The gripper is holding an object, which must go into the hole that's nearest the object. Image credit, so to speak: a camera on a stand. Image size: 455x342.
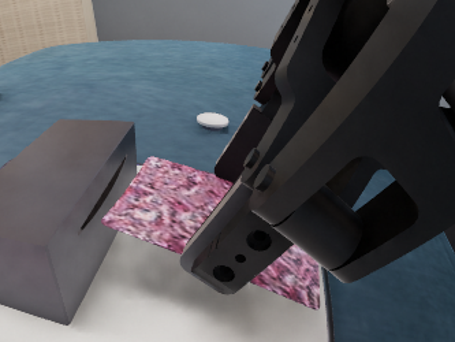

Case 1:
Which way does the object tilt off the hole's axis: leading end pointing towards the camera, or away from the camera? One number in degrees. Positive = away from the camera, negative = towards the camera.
0
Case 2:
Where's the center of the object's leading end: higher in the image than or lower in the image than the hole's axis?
higher
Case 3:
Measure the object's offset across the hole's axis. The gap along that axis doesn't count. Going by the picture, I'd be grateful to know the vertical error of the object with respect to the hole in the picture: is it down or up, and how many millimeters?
Up, 3 mm
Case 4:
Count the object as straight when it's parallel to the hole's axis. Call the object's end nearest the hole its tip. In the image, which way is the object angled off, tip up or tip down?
Tip up
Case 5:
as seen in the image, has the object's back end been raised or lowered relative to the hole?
it's been lowered.
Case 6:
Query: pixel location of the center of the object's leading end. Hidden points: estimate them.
(127, 186)
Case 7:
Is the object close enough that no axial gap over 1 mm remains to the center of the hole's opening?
no
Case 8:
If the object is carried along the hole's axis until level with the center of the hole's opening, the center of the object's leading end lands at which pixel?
(104, 183)
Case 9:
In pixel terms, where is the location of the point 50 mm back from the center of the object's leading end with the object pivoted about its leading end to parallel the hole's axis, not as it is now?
(248, 205)
